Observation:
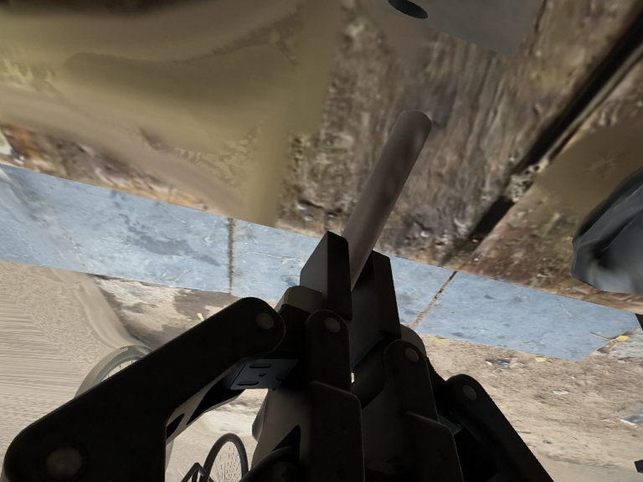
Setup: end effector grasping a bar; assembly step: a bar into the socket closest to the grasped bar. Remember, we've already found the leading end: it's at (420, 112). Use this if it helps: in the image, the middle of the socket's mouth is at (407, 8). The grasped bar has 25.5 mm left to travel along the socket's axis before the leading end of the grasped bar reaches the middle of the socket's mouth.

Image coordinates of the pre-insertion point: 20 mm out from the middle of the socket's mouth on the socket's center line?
(380, 72)
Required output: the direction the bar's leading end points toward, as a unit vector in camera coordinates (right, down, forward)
[0.42, -0.90, -0.13]
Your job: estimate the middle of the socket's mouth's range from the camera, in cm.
15.4 cm
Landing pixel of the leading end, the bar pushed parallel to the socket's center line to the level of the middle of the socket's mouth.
(454, 36)
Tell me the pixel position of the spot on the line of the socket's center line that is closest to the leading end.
(373, 88)
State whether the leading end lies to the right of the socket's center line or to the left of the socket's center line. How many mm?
right, 17.3 mm
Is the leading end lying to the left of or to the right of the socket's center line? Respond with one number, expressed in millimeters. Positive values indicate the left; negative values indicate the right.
-17.3
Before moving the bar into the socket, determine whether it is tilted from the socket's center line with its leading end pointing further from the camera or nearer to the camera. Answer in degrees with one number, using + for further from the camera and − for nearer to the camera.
7
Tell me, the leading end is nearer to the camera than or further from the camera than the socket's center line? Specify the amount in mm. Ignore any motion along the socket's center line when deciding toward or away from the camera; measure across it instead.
further, 8.4 mm
